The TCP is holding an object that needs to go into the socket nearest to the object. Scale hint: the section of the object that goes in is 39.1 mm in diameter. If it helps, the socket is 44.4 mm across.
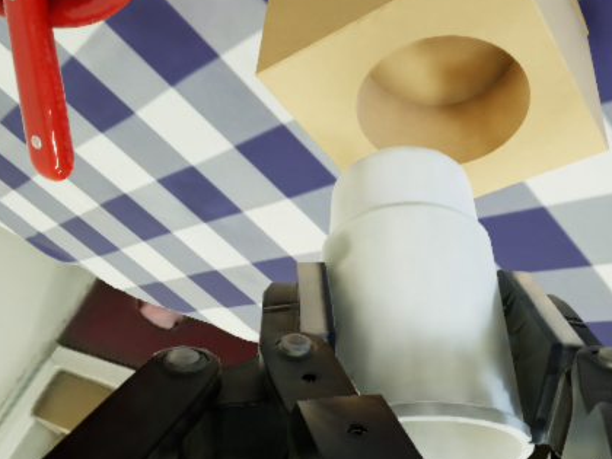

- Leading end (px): (399, 181)
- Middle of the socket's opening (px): (441, 107)
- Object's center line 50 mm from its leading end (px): (412, 368)
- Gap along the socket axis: 25 mm
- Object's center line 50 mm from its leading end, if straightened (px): (397, 360)
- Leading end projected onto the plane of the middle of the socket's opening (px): (400, 110)
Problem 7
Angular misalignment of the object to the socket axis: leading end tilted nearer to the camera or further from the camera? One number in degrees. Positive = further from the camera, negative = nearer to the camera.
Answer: -5
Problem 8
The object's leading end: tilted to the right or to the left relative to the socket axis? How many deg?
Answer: Left, 3 degrees
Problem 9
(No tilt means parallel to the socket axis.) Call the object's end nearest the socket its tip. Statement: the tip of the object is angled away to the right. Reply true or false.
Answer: false
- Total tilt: 6 degrees
